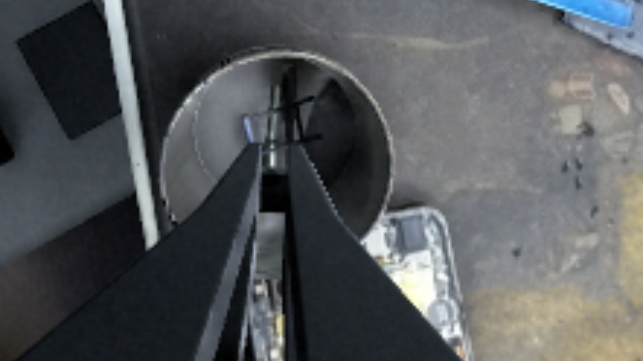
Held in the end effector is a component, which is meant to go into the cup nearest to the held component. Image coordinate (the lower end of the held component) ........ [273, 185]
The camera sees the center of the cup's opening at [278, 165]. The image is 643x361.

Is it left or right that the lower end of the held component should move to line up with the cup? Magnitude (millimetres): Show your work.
Leading end at [273, 185], cup at [278, 165]
Gap along the axis ≈ 5.8 mm
Pushed straight in, it lands at [273, 179]
Its miss has a component of 5.0 px left
Scale that way ≈ 4.09 px/mm
Offset = 5.0 / 4.09 = 1.2 mm
So: 1.2 mm right
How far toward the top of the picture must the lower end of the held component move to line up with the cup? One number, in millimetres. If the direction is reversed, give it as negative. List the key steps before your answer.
Leading end at [273, 185], cup at [278, 165]
Gap along the axis ≈ 5.8 mm
Pushed straight in, it lands at [273, 179]
Its miss has a component of 13.5 px toward the bottom of the picture
Scale that way ≈ 4.14 px/mm
Offset = 13.5 / 4.14 = 3.3 mm
So: 3.3
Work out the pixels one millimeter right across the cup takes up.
4.1
